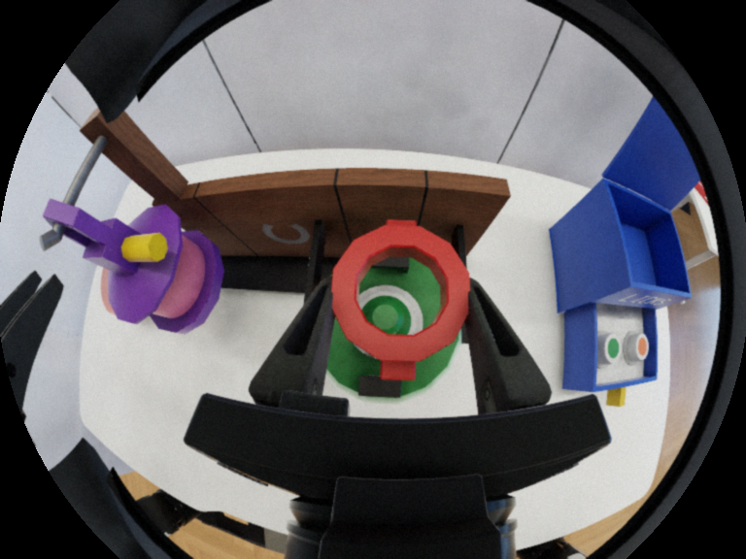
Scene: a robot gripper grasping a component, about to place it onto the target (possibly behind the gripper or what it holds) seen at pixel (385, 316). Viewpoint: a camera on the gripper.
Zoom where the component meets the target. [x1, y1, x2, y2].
[230, 120, 510, 400]
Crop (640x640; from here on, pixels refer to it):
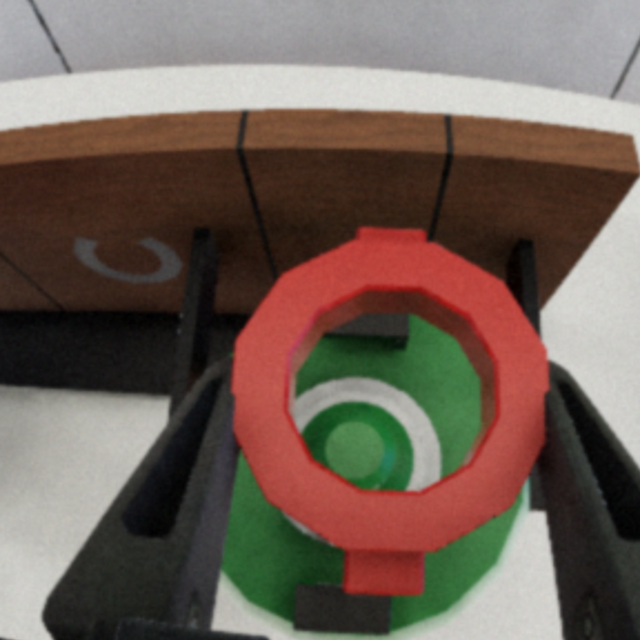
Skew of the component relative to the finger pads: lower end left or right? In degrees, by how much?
left, 1°
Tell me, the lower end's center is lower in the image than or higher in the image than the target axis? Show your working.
Lower end at (388, 402), target at (354, 449)
Gap along the axis ≈ 18.4 mm
Pushed straight on, it lands at (384, 419)
Its miss has a component of 30.1 px up in the image
Scale that way ≈ 4.09 px/mm
Offset = 30.1 / 4.09 = 7.4 mm
Final answer: higher
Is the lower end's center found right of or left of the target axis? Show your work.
Lower end at (388, 402), target at (354, 449)
Gap along the axis ≈ 18.4 mm
Pushed straight on, it lands at (384, 419)
Its miss has a component of 29.7 px right
Scale that way ≈ 4.16 px/mm
Offset = 29.7 / 4.16 = 7.1 mm
Final answer: right
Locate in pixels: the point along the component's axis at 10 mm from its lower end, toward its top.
(392, 390)
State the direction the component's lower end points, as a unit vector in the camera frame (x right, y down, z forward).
[0.03, 0.28, 0.96]
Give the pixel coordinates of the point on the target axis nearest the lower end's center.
(355, 436)
